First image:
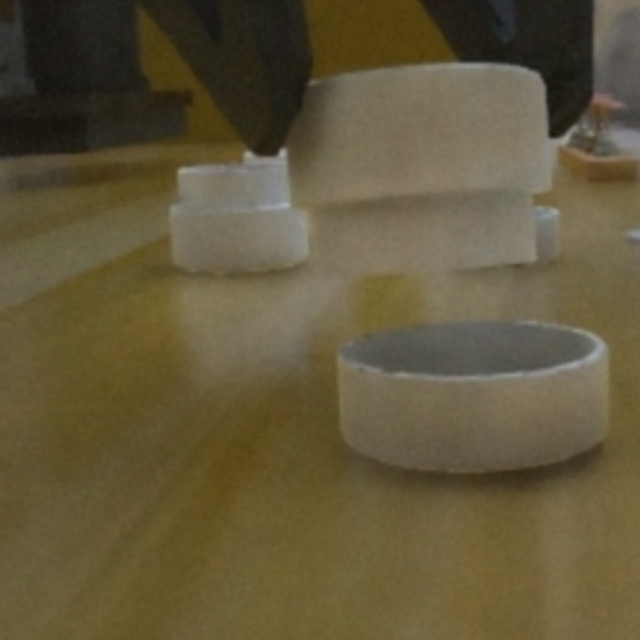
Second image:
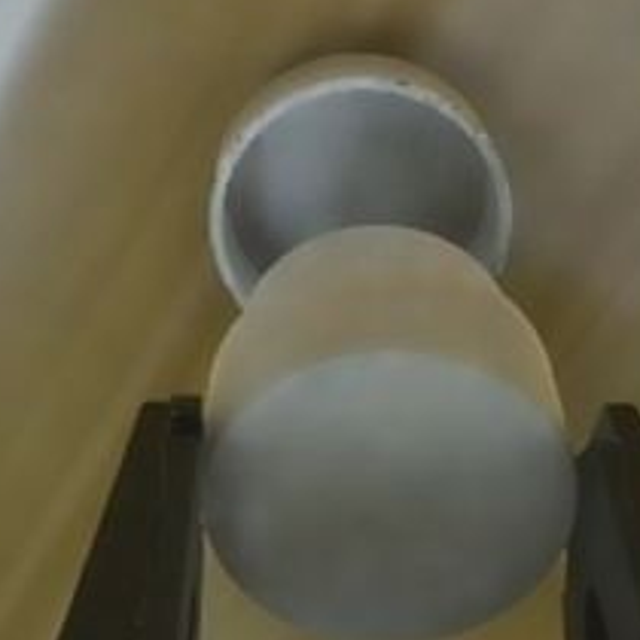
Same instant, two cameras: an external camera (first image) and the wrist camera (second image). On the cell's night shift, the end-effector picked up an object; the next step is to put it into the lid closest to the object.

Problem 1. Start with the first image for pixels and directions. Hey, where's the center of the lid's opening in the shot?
(471, 346)

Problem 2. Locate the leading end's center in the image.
(425, 269)

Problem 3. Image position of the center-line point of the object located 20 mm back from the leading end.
(414, 115)

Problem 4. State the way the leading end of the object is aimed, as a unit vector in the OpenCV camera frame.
[0.07, 1.00, 0.06]

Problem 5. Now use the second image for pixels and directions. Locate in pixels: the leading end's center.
(375, 343)

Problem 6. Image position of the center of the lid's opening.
(360, 223)

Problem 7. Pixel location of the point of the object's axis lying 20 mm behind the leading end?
(386, 477)

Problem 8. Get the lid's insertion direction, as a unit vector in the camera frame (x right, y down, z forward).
[-0.01, -0.24, 0.97]

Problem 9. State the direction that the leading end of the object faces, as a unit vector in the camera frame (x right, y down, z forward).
[0.01, -0.36, 0.93]

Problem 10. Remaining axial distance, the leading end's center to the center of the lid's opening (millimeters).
8.7 mm

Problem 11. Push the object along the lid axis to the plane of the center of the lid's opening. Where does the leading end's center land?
(370, 305)

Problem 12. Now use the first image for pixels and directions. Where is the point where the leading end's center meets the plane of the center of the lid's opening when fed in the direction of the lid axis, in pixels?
(427, 334)

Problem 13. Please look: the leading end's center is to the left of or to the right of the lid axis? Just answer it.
Left

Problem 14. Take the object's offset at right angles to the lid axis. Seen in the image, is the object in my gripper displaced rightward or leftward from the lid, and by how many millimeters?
Leftward, 5.5 mm

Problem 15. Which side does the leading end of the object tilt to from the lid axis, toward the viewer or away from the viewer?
Toward

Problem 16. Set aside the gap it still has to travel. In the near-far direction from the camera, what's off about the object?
It's too far from the camera.

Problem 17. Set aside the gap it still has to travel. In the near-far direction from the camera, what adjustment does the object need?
Move it nearer the camera.

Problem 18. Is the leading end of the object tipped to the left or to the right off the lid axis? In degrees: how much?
Right, 2.4°

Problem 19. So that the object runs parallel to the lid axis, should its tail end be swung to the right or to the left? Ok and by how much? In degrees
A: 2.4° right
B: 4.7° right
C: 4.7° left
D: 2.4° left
A

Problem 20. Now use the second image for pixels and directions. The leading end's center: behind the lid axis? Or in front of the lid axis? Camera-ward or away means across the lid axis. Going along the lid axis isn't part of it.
Behind

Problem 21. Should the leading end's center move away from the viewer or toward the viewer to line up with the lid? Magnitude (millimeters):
Toward, 10.0 mm
